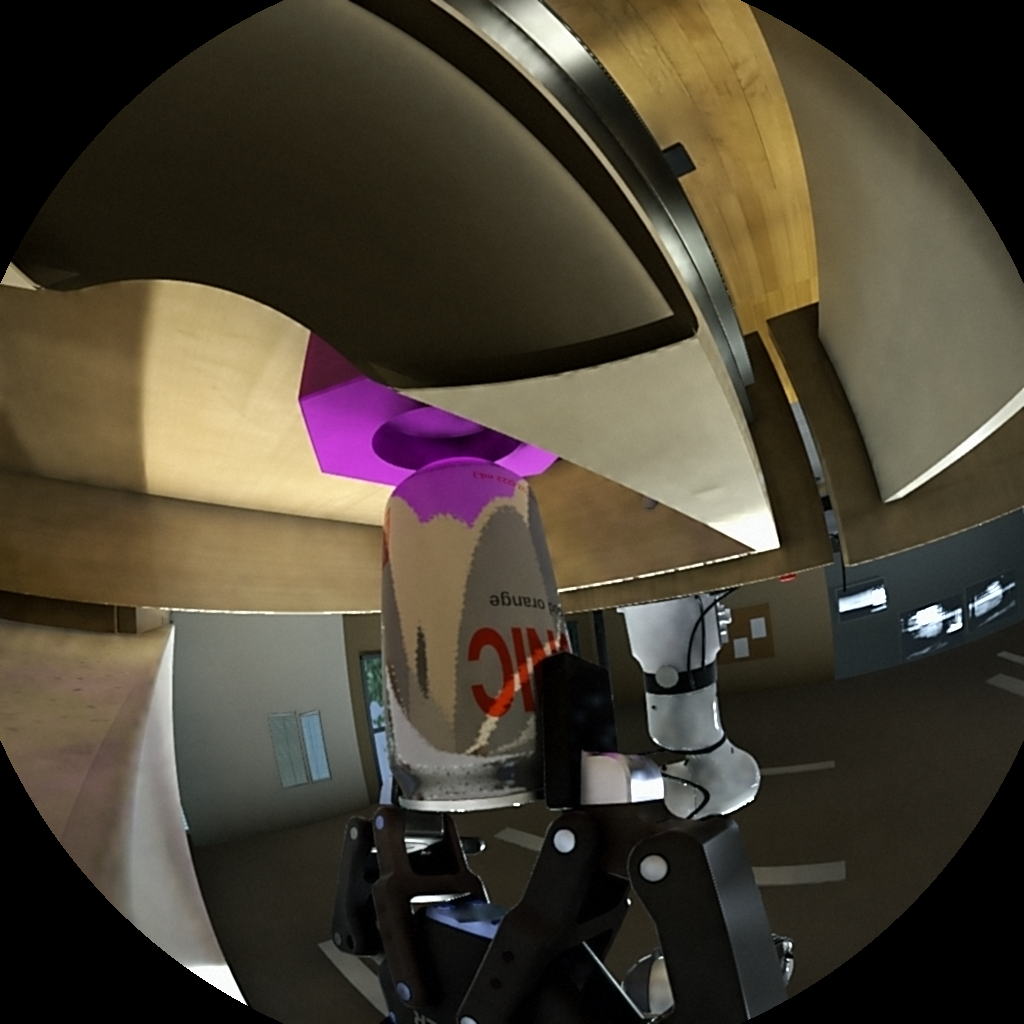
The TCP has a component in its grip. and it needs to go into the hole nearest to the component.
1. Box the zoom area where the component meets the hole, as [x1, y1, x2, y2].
[140, 390, 670, 920]
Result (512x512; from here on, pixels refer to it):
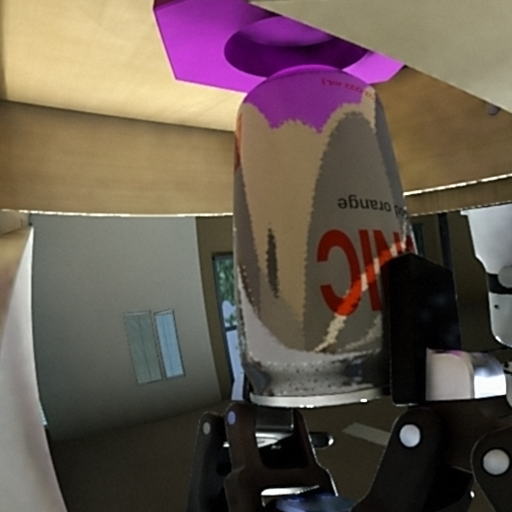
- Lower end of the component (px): [308, 104]
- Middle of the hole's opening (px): [297, 52]
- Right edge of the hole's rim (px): [369, 47]
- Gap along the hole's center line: 20 mm
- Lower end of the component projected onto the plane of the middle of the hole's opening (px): [305, 59]

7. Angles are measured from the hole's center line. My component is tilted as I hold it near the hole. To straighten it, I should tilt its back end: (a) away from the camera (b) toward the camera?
a

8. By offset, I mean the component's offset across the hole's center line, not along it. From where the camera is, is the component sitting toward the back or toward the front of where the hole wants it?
back

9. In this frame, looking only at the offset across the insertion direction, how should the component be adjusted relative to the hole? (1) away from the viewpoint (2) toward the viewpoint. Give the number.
2
